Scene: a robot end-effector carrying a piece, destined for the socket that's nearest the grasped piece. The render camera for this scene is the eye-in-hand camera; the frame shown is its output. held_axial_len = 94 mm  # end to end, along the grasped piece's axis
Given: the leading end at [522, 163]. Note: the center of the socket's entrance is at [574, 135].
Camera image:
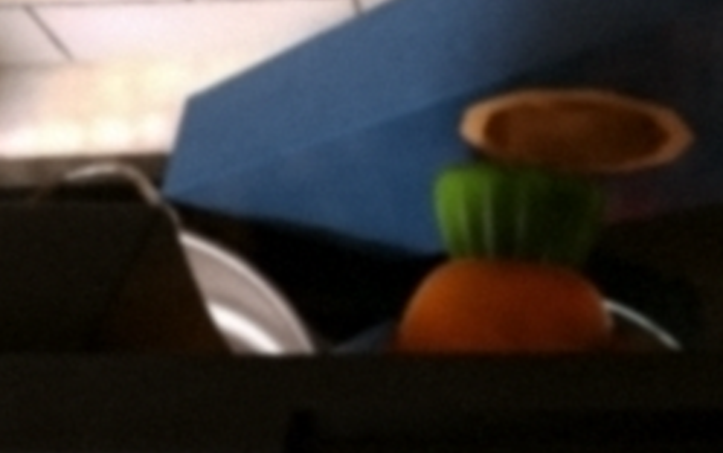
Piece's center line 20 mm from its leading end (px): [513, 277]
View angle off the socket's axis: 70°
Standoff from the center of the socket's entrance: 4 mm
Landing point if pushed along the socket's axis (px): [524, 140]
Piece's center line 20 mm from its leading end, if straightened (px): [515, 276]
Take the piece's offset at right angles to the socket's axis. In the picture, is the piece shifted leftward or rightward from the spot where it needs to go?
It's shifted leftward.
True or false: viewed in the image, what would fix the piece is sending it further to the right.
True
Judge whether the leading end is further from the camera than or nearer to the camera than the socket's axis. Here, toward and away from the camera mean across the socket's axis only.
Further
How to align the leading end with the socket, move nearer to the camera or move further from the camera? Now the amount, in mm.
4 mm nearer
